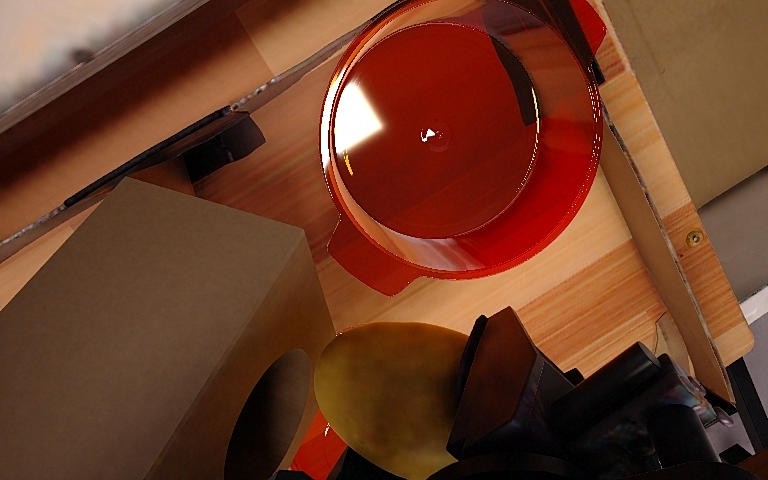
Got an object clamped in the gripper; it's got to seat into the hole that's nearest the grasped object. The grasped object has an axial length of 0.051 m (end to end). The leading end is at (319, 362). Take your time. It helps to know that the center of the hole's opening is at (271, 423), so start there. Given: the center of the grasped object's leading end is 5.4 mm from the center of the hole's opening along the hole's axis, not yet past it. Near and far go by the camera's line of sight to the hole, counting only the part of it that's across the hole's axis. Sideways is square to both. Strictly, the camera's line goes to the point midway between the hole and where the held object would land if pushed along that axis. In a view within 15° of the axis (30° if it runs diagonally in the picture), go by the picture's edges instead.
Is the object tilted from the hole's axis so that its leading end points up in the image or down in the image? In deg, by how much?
Down, 1 degree
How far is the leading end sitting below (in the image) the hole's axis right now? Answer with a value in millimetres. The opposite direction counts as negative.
-16.0
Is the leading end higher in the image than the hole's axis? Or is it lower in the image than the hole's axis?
Higher
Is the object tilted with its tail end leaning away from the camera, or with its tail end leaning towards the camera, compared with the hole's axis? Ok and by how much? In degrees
Away, 5 degrees
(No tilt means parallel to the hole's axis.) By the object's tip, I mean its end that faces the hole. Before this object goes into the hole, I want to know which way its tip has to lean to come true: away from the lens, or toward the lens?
Away from the lens
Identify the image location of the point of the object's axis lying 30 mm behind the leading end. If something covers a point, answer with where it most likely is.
(444, 407)
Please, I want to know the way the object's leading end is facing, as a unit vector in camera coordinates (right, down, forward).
[-0.94, -0.27, 0.22]
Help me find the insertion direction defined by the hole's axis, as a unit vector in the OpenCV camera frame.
[-0.92, -0.26, 0.30]
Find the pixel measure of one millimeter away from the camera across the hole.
1.7
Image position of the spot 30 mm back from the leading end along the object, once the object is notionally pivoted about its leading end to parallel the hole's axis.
(443, 409)
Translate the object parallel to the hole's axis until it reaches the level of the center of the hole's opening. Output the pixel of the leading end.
(298, 355)
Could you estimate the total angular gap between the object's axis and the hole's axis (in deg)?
5 degrees
